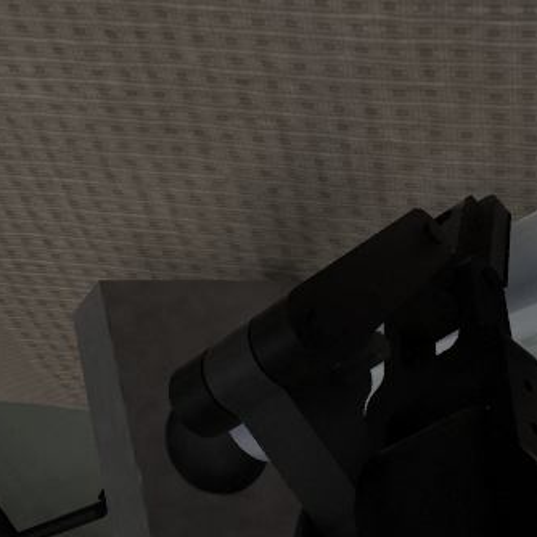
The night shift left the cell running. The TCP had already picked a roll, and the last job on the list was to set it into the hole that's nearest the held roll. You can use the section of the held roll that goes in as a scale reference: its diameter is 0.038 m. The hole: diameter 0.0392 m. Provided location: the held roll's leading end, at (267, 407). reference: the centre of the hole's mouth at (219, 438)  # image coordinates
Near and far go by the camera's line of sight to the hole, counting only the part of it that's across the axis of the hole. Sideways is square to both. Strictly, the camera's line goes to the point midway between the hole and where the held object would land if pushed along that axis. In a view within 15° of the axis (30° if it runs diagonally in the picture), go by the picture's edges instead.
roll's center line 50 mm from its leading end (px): (363, 365)
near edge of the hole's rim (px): (177, 471)
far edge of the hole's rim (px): (257, 408)
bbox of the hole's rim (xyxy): [165, 385, 270, 494]
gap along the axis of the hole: 18 mm
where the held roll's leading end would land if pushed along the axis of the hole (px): (242, 426)

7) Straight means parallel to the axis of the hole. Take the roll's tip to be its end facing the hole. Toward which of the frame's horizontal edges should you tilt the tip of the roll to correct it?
Toward the bottom edge

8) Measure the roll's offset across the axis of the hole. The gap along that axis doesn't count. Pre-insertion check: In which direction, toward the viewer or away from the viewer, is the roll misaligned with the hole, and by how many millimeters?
Away from the viewer, 10 mm

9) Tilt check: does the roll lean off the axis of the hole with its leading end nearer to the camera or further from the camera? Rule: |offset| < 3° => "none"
none
